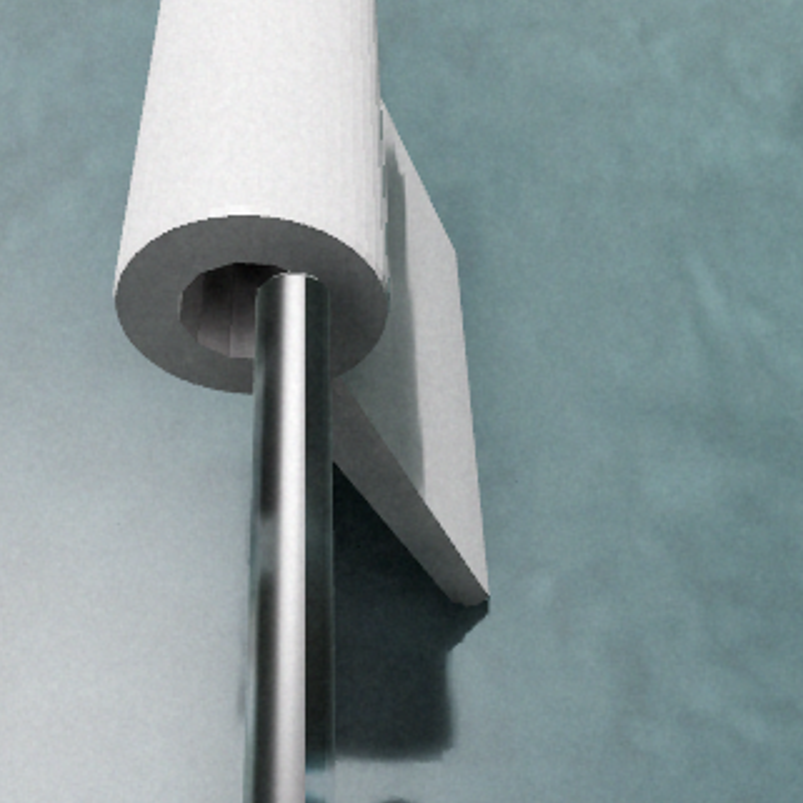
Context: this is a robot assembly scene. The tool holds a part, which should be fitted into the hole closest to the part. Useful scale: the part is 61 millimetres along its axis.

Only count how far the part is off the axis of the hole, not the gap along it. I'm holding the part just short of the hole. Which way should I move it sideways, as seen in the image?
Left.
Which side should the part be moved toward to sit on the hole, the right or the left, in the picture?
left
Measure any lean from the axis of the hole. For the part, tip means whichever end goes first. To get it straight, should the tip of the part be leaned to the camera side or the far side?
Lean it 10° to the far side.
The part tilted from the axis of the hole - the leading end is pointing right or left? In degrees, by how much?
Left, 1°
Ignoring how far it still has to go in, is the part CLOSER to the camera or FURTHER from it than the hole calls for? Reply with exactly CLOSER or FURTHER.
CLOSER
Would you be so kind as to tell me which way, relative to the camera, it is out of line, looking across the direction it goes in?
Toward the camera
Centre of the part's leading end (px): (293, 287)
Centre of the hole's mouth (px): (251, 313)
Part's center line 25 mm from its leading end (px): (289, 733)
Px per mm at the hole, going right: 15.2
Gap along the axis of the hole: 4.2 mm
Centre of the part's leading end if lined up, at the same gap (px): (248, 362)
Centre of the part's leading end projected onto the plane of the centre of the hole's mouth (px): (294, 237)
